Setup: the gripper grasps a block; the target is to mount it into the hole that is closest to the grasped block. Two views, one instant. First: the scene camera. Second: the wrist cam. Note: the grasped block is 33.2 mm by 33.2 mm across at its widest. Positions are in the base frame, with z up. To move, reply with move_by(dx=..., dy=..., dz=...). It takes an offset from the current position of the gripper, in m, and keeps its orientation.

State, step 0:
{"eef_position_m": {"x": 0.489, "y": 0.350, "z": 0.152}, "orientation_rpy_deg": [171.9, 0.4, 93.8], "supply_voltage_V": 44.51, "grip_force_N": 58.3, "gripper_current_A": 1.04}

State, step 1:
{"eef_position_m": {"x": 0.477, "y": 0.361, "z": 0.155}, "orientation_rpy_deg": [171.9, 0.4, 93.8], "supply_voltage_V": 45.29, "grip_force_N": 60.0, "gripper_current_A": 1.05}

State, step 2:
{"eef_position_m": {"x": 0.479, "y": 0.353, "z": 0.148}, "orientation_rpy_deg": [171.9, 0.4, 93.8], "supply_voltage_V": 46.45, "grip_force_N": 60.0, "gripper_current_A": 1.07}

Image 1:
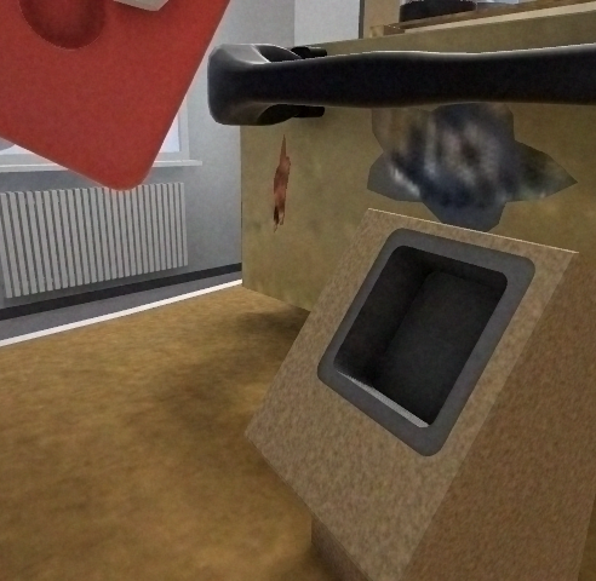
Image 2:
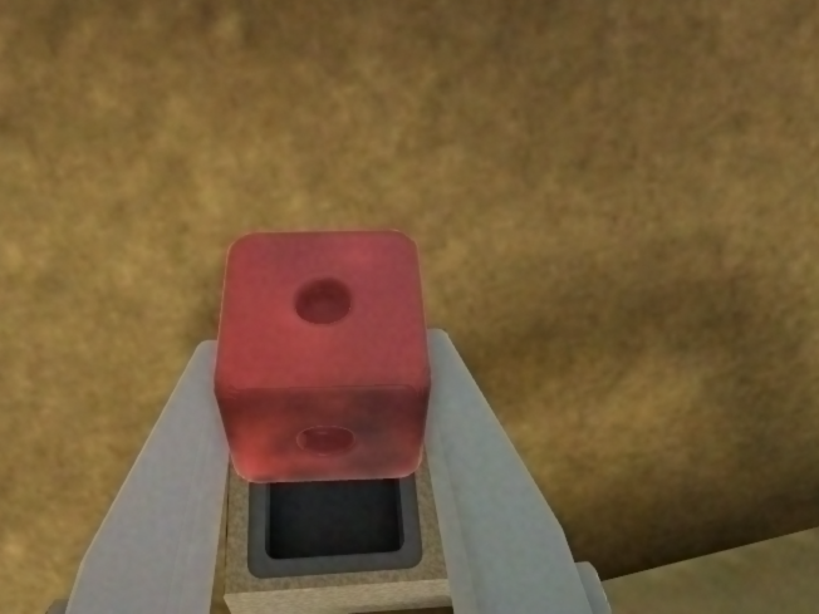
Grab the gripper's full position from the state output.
{"x": 0.479, "y": 0.353, "z": 0.148}
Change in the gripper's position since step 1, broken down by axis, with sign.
{"x": 0.002, "y": -0.008, "z": -0.007}
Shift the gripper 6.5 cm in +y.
move_by(dx=0.000, dy=0.065, dz=0.000)
